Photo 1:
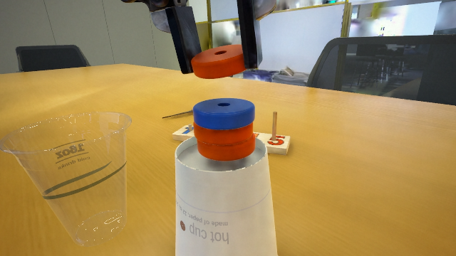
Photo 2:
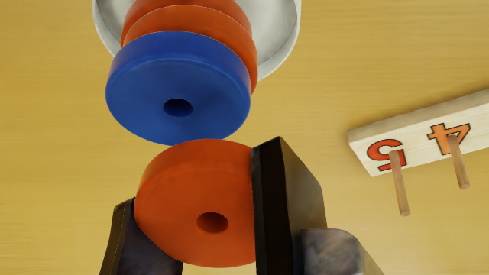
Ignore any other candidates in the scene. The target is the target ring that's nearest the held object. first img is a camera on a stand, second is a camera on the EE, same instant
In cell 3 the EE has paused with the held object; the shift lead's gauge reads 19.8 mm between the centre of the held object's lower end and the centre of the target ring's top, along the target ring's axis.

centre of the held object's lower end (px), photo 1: (223, 68)
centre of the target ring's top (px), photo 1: (223, 104)
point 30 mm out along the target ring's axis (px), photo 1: (221, 52)
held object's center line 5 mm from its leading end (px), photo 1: (222, 60)
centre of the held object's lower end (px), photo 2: (215, 192)
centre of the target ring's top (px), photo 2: (178, 108)
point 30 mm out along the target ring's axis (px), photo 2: (168, 212)
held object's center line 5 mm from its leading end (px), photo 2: (214, 207)
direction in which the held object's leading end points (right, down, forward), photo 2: [0.04, -0.64, 0.76]
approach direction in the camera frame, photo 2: [0.00, -0.81, 0.59]
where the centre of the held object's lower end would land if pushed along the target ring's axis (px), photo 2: (218, 129)
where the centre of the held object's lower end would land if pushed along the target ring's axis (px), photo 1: (224, 99)

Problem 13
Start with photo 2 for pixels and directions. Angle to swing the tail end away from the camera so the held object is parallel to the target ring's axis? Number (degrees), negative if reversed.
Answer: 13.5

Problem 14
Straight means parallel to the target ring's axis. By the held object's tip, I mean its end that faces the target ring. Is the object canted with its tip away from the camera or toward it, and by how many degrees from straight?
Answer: Tip away from the camera, 13.5°

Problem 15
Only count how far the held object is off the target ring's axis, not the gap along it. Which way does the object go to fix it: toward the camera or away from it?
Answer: Toward the camera, 7.8 mm.

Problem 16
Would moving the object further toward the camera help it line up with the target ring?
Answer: Yes

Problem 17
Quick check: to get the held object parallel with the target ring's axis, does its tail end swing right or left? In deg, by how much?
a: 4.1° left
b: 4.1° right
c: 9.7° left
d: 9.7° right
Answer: b

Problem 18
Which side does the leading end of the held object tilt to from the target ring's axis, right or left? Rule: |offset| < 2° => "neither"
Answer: right
